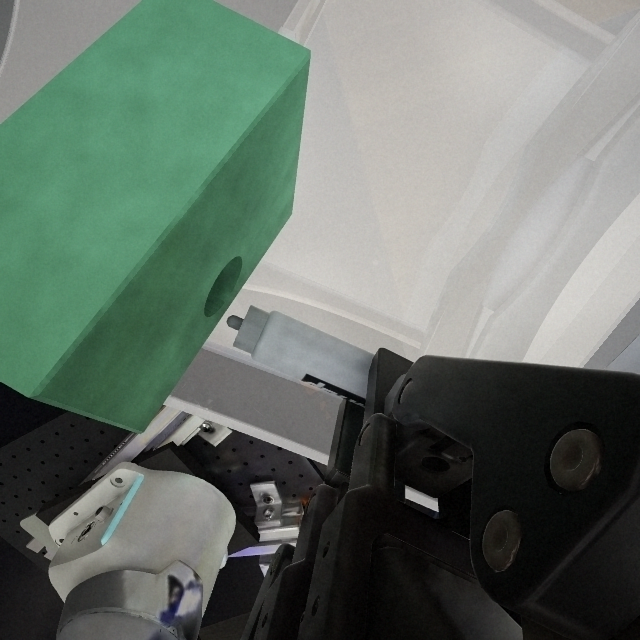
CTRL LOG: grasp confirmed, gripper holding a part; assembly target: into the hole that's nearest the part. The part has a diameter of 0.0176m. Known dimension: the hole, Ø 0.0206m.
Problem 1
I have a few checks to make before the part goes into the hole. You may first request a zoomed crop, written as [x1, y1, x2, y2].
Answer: [110, 220, 350, 460]
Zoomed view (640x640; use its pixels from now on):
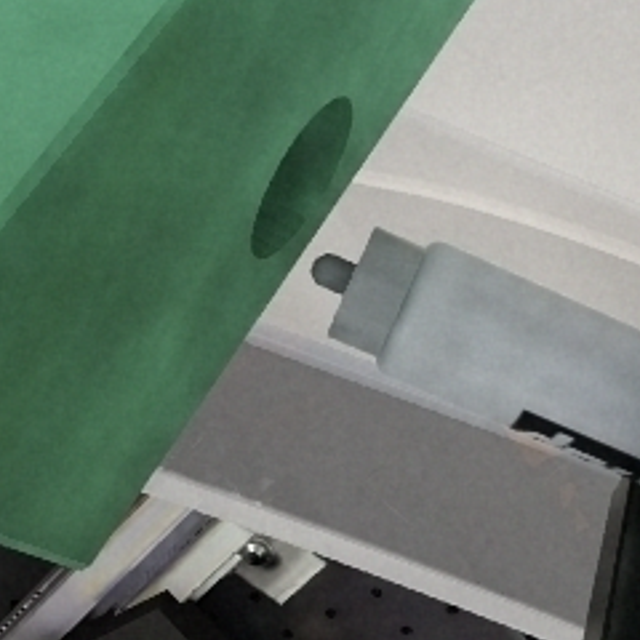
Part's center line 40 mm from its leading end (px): [614, 395]
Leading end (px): [312, 263]
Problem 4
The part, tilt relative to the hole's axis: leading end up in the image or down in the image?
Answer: Down
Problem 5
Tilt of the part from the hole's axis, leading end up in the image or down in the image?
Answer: Down
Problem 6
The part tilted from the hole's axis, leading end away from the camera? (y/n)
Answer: No
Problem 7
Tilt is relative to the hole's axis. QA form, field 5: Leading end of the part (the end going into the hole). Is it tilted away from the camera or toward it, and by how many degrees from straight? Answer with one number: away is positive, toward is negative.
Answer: -10.6°
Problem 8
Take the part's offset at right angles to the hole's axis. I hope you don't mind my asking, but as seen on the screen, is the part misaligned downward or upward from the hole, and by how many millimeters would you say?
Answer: Downward, 8 mm
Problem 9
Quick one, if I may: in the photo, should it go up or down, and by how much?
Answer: Up, 8 mm
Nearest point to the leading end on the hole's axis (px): [331, 193]
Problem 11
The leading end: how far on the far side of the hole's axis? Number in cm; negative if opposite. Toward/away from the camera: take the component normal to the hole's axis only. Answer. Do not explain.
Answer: +0.8
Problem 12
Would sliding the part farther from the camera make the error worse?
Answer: Yes
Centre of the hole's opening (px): [304, 178]
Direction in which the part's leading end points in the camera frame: [-0.90, -0.41, -0.14]
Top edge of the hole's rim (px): [349, 99]
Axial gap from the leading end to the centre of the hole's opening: 0.4 cm
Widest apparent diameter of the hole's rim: 184 px
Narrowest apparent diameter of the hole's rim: 53 px
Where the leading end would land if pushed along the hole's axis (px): [286, 249]
